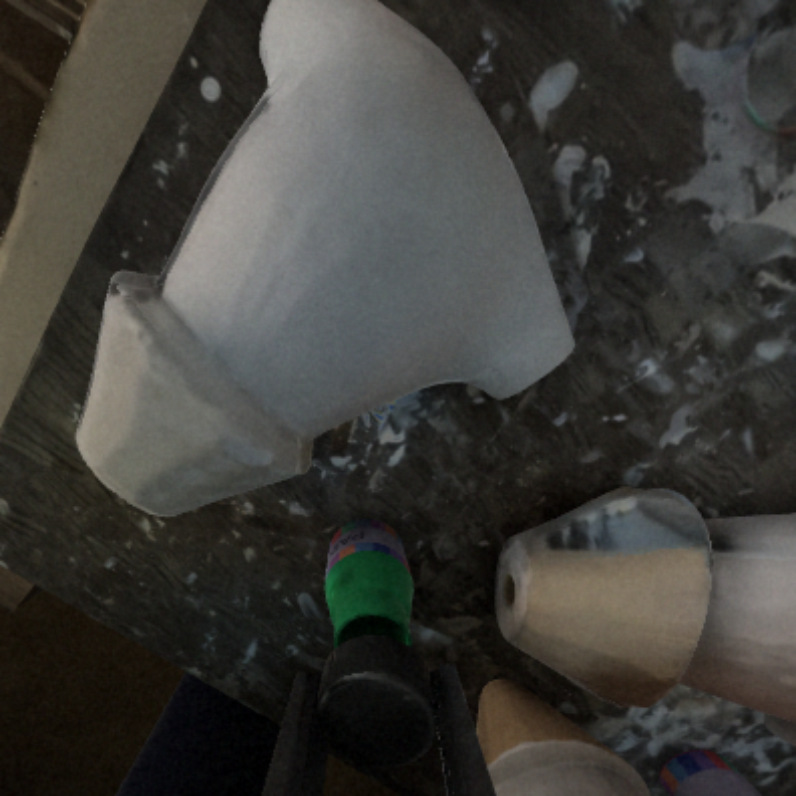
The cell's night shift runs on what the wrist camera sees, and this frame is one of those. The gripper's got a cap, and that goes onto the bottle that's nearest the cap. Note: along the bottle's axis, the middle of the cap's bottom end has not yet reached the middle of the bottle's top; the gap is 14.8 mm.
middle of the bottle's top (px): [372, 645]
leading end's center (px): [376, 680]
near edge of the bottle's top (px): [370, 611]
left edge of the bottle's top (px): [333, 647]
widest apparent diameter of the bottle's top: 79 px
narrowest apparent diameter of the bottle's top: 64 px
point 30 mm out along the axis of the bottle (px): [377, 713]
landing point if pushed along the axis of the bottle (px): [374, 650]
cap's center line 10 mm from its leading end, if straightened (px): [378, 705]
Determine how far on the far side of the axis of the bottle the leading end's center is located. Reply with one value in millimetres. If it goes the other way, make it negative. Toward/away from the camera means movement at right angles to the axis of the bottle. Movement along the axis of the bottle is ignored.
2.2
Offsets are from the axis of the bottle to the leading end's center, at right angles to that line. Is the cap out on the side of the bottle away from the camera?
Yes
